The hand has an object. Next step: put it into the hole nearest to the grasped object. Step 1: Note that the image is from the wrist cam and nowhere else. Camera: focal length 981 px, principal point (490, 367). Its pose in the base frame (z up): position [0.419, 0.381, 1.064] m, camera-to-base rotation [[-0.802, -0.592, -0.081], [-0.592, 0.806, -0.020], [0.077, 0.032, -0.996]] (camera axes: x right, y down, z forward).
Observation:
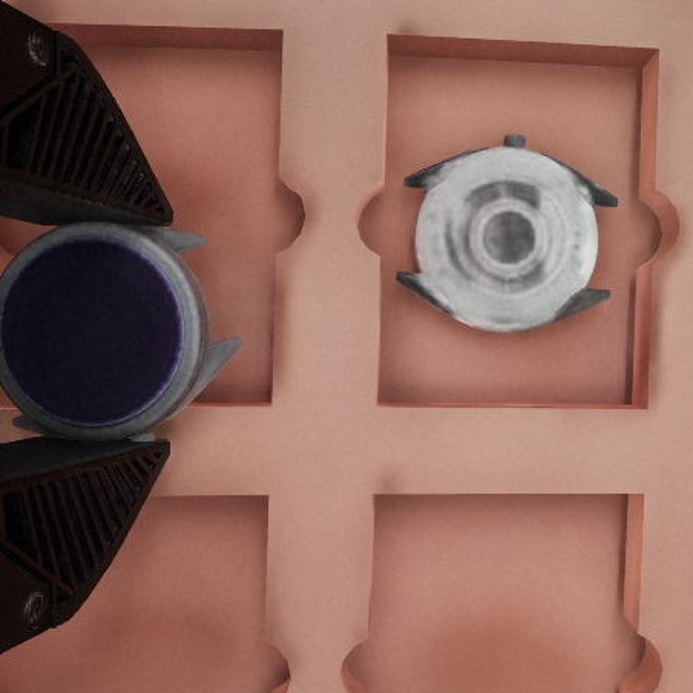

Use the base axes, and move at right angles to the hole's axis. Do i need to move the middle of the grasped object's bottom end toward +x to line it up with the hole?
Yes
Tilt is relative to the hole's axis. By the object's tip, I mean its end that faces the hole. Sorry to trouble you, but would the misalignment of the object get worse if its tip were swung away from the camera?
No
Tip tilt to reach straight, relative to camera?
7° away from the camera.
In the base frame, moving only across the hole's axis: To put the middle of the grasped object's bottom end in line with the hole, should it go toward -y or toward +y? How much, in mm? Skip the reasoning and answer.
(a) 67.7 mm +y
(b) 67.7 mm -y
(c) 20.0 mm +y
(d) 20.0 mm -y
d
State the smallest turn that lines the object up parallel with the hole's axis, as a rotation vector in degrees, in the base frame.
[4, -6, 0]
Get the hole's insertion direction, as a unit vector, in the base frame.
[0.00, 0.00, -1.00]
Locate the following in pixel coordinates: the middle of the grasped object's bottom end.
(113, 332)
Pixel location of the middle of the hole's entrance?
(135, 217)
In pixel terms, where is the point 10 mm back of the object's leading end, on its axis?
(91, 331)
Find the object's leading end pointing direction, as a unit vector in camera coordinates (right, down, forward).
[0.05, -0.02, 1.00]
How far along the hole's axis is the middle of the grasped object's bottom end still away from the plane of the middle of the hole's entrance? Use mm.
11.9 mm
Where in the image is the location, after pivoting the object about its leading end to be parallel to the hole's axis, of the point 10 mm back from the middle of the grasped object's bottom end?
(97, 332)
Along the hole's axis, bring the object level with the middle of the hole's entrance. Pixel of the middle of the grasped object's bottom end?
(131, 332)
